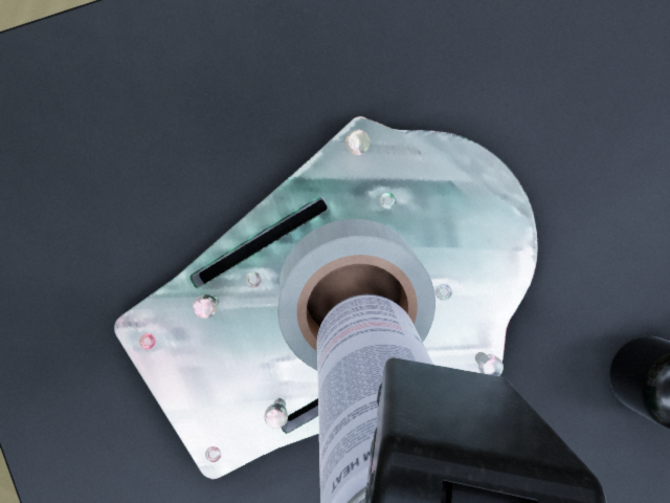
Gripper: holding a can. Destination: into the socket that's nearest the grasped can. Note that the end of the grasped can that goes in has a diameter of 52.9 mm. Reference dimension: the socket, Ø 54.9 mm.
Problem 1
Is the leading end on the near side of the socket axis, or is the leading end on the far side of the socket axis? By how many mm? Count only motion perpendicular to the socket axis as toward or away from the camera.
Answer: 15.7 mm to the far side

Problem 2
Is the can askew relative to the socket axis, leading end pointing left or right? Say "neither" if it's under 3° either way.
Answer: neither

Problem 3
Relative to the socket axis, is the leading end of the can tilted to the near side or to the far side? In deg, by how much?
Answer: 6.7° to the far side

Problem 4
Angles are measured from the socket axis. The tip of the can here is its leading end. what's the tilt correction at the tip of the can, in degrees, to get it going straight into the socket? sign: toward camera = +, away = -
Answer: +6.7°

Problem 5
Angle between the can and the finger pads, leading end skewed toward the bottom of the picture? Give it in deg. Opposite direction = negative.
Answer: +0.1

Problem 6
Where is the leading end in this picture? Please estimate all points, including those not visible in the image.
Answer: (365, 339)

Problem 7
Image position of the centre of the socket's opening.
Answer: (357, 311)

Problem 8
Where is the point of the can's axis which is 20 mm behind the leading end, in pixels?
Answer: (369, 355)

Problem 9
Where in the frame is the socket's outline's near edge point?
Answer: (345, 265)

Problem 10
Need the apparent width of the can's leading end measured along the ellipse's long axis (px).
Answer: 96

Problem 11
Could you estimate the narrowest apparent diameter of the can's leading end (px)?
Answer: 88

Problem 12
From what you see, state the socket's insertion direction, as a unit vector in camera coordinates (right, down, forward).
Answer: [-0.08, -0.35, 0.93]

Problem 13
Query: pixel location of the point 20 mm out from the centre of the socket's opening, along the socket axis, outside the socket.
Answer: (362, 329)

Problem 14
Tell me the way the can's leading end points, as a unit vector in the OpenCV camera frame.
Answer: [-0.04, -0.24, 0.97]

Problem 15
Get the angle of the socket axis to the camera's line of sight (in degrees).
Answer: 28.0

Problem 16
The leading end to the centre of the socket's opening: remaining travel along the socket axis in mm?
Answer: 3.4 mm

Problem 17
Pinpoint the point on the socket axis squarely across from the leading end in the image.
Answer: (358, 314)

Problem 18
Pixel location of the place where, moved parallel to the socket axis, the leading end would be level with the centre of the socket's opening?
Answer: (364, 335)

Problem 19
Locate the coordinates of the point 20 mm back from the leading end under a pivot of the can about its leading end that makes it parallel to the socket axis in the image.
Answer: (371, 359)
